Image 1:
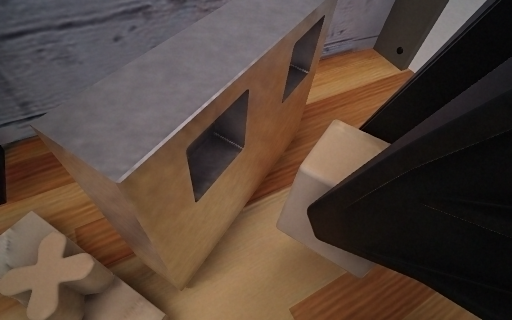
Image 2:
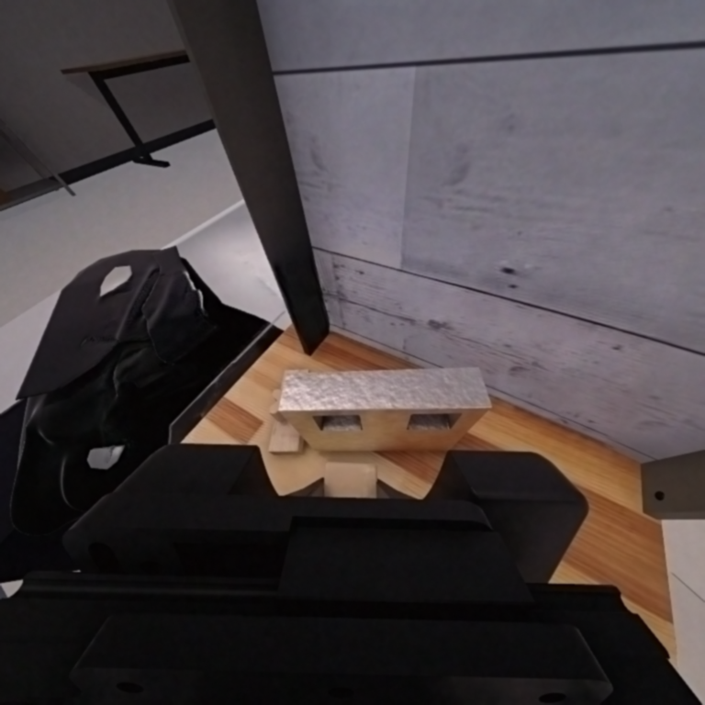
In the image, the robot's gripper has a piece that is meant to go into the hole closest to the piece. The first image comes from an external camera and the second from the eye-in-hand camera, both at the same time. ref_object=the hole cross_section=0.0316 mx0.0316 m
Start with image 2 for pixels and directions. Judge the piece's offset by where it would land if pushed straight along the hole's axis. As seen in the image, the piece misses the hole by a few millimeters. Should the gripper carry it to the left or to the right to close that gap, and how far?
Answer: To the left, 8 mm
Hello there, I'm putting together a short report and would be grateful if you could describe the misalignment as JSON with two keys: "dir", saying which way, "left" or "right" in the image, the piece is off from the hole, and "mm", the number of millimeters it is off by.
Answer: {"dir": "right", "mm": 8}
